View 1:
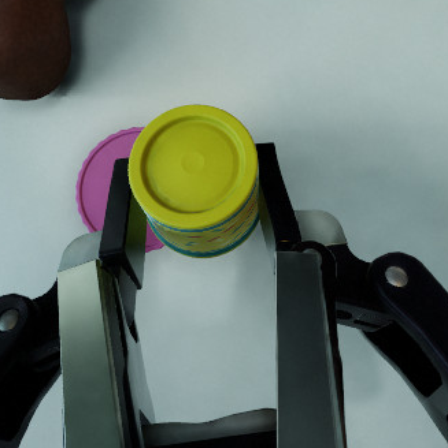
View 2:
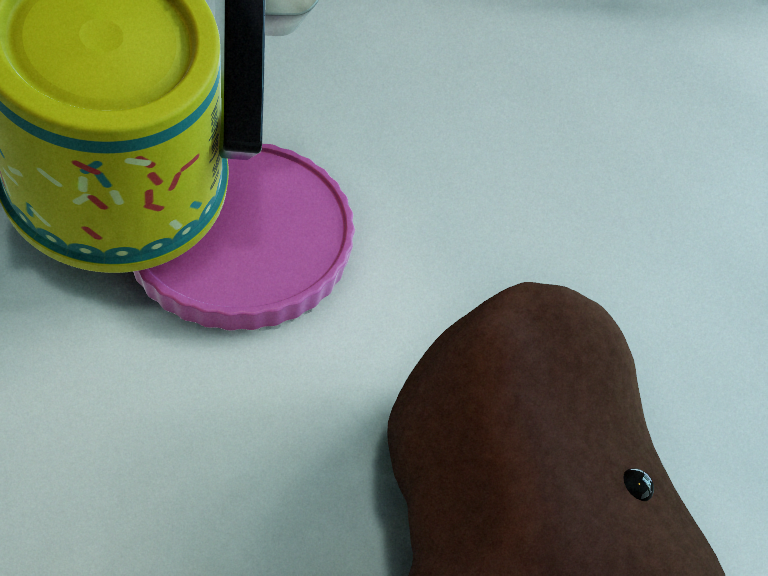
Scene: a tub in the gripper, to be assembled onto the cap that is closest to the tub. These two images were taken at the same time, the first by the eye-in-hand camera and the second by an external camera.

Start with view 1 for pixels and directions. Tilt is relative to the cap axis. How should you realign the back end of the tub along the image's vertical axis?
Tilt it down
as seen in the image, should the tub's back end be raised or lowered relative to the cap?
it should be lowered.
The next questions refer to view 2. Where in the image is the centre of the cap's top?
(241, 222)
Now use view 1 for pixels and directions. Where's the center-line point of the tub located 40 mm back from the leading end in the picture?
(195, 168)
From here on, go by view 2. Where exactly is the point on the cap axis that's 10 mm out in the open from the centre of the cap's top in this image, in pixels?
(241, 193)
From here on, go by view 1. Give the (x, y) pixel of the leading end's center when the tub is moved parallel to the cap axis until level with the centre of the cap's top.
(203, 196)
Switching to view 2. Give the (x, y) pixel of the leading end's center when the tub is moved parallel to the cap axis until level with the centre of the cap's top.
(123, 204)
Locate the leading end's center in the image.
(117, 175)
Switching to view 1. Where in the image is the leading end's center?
(204, 196)
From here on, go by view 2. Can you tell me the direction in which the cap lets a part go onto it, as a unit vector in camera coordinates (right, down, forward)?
[-0.16, 0.57, 0.81]
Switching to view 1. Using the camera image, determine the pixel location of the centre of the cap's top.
(140, 188)
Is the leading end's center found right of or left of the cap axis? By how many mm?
Right, 26.9 mm
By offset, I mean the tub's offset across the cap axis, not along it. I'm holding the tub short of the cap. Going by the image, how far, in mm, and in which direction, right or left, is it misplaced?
26.9 mm, right
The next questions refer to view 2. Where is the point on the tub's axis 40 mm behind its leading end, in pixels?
(103, 58)
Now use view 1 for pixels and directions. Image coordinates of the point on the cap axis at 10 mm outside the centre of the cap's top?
(136, 188)
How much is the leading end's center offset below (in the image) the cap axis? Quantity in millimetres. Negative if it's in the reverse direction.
3.4
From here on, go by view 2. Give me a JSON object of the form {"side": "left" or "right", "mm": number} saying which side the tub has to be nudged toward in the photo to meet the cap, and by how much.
{"side": "right", "mm": 25.9}
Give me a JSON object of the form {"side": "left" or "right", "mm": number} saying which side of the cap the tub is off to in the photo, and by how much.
{"side": "left", "mm": 25.9}
